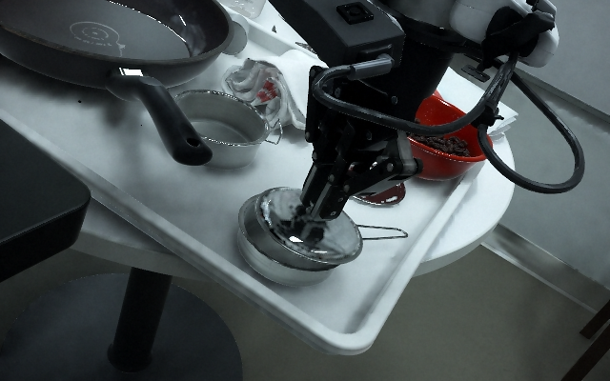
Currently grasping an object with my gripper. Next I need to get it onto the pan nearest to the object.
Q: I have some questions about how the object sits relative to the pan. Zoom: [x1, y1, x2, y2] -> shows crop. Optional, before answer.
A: [200, 130, 430, 360]
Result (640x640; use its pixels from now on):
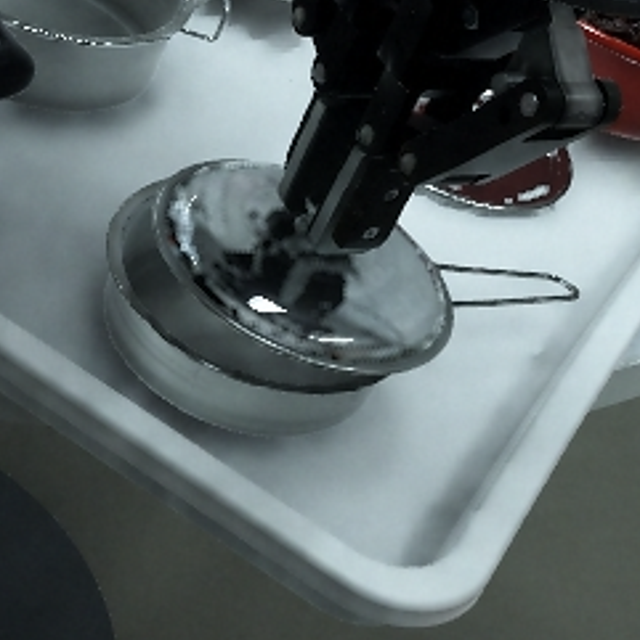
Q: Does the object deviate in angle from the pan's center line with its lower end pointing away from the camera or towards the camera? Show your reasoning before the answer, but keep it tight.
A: If it were straight, the object would be seen about 54° from end-on
It's seen about 58° from end-on
Its tail end leans 58 - 54 = 4° away from the camera, so its lower end points towards the camera
So: towards
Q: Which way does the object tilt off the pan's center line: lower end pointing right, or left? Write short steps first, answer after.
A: Lower end at (303, 264)
10 mm back along its center line: (316, 238)
If it were straight, that would be at (315, 238)
The difference has a component of 1.7 px right
At about 3.45 px/mm, that's 1.7 / 3.45 = 0.5 mm
Its tail end leans asin(0.5 / 10) = 3° that way, so its lower end points left
So: left
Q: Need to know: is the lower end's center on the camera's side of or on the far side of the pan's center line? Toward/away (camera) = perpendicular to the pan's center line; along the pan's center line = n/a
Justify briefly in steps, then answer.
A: Lower end at (303, 264), pan at (265, 275)
Gap along the axis ≈ 15.6 mm
Pushed straight on, it lands at (286, 303)
Its miss has a component of 16.6 px towards the camera
Scale that way ≈ 2.0 px/mm
Offset = 16.6 / 2.0 = 8.3 mm
So: camera's side
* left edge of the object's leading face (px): (157, 193)
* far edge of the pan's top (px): (302, 193)
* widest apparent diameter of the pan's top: 327 px
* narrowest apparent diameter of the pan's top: 195 px
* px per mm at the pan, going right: 3.3
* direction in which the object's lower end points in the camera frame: [-0.38, 0.78, 0.49]
